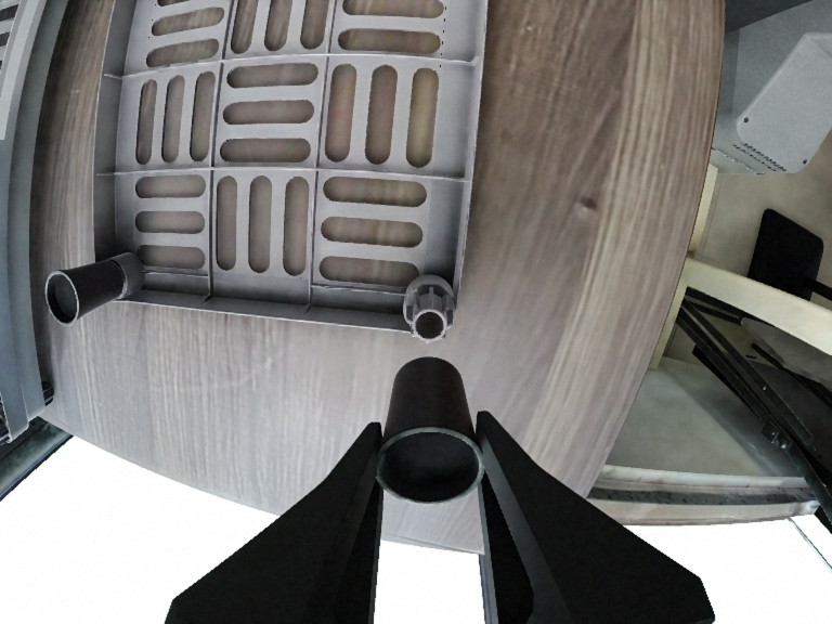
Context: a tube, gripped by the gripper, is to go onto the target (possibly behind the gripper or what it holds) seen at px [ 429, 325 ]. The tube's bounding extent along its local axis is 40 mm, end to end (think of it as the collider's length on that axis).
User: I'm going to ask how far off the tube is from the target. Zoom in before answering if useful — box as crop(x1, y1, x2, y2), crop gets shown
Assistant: crop(320, 250, 580, 510)
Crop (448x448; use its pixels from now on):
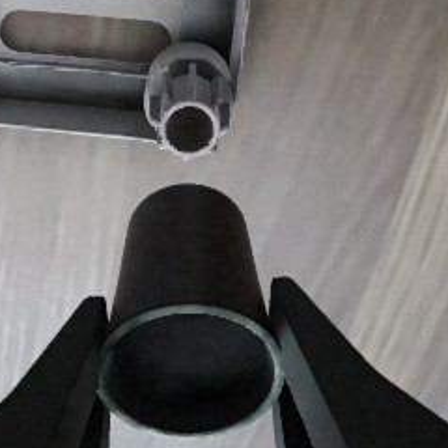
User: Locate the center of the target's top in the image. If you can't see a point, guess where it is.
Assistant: [189, 129]
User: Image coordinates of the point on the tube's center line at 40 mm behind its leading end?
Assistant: [189, 379]
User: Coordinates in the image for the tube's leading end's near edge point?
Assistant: [186, 179]
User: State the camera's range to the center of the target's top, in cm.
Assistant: 16.5 cm
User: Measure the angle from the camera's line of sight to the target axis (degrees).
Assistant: 18.8°
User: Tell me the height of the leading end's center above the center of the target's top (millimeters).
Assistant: 35.7 mm
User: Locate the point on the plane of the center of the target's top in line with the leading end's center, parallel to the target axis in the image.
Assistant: [186, 163]
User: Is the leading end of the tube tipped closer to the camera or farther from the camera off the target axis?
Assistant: Closer
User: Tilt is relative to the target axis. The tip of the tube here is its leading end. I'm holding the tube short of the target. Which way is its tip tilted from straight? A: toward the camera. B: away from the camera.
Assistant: A
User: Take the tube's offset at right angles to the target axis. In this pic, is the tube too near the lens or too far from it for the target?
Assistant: Too far
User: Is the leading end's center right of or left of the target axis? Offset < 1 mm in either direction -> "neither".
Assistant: neither
